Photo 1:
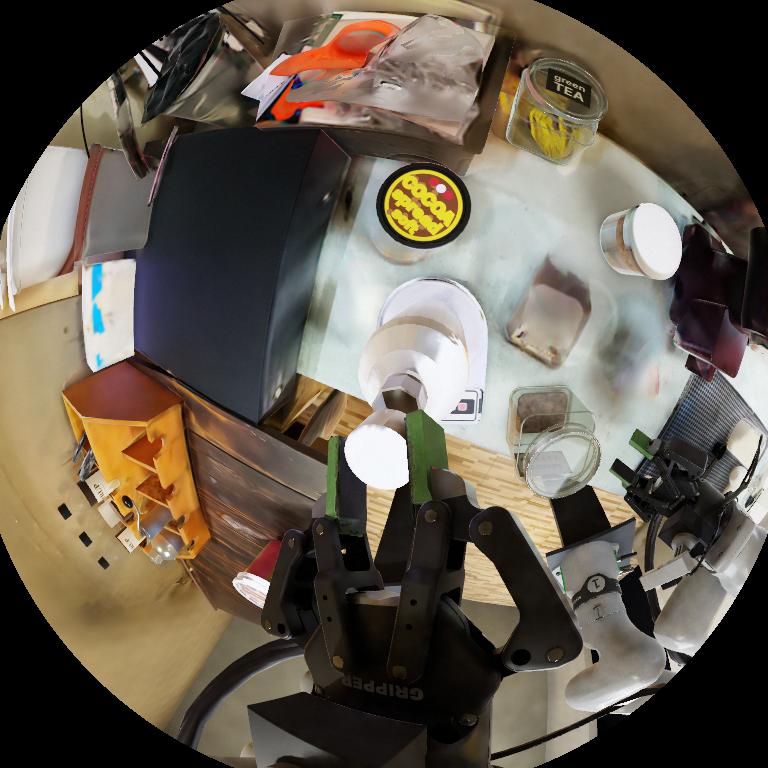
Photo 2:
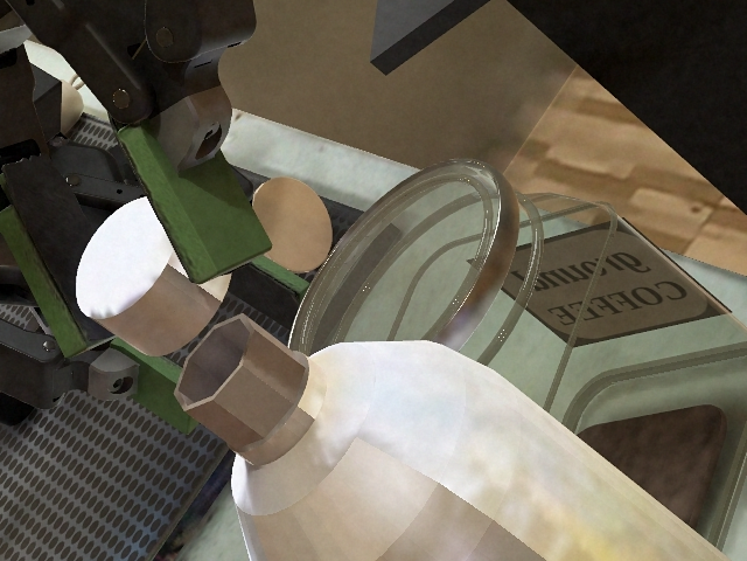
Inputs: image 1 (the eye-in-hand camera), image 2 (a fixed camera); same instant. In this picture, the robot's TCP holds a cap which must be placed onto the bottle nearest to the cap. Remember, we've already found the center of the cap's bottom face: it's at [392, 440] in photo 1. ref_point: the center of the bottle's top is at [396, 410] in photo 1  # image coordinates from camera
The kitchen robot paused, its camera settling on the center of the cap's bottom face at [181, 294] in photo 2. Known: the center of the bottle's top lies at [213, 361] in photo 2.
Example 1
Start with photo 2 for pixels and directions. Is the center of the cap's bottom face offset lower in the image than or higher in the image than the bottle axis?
higher
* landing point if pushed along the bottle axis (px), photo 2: [227, 330]
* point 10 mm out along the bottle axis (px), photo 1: [393, 419]
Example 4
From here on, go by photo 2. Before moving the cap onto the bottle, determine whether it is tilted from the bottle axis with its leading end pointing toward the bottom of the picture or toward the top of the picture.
up
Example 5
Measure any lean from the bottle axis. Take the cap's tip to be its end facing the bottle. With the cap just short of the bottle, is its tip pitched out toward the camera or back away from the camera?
Back away from the camera
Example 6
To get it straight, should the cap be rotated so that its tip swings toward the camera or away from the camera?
Toward the camera
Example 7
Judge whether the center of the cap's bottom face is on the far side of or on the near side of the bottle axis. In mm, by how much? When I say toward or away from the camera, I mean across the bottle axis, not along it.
4 mm to the far side
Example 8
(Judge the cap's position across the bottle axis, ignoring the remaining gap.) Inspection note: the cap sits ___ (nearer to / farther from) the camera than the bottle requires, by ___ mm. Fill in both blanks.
Farther from, 4 mm
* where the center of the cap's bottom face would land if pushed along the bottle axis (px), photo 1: [398, 425]
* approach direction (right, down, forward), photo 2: [0.70, 0.56, 0.45]
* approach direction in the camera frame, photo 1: [0.22, -0.36, 0.90]
